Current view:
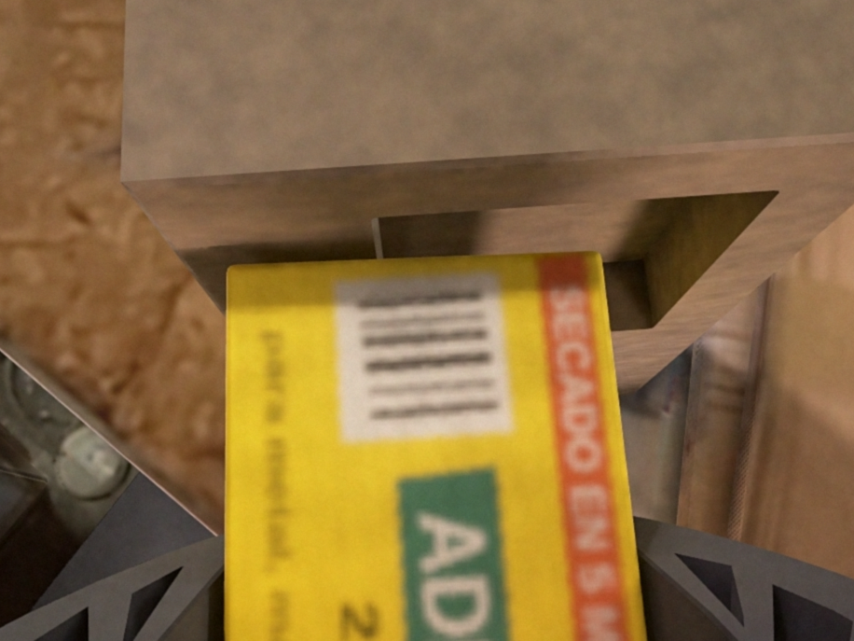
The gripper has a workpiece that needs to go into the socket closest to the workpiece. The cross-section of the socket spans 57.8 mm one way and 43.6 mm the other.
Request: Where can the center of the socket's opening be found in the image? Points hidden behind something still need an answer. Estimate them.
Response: [542, 285]

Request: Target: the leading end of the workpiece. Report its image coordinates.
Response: [412, 317]

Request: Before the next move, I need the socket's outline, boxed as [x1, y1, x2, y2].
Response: [370, 189, 782, 346]

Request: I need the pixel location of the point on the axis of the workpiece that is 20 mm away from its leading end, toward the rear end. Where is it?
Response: [422, 463]

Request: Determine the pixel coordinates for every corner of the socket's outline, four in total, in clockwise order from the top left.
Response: [370, 217], [782, 189], [652, 328], [389, 346]

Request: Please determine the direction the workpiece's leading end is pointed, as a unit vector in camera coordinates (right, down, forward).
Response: [-0.07, -0.95, 0.30]

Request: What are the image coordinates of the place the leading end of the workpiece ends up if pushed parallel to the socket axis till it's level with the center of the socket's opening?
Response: [411, 302]

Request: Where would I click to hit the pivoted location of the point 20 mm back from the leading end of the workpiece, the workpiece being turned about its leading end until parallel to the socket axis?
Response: [422, 462]

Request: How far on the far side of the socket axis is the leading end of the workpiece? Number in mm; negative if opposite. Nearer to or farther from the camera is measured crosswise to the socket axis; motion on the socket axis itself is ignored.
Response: 2

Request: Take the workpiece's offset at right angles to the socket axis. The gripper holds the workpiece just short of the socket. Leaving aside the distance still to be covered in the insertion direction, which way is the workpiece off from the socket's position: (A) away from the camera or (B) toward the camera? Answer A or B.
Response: A

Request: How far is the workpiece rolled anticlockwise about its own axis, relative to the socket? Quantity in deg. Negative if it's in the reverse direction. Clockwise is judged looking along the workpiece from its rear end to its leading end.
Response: -1

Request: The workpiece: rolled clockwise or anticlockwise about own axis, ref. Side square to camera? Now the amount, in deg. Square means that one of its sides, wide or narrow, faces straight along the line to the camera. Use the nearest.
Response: 1° clockwise

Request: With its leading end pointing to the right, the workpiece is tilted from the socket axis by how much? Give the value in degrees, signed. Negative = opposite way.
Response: 0

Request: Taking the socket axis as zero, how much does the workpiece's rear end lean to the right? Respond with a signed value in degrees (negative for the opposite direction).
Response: 0
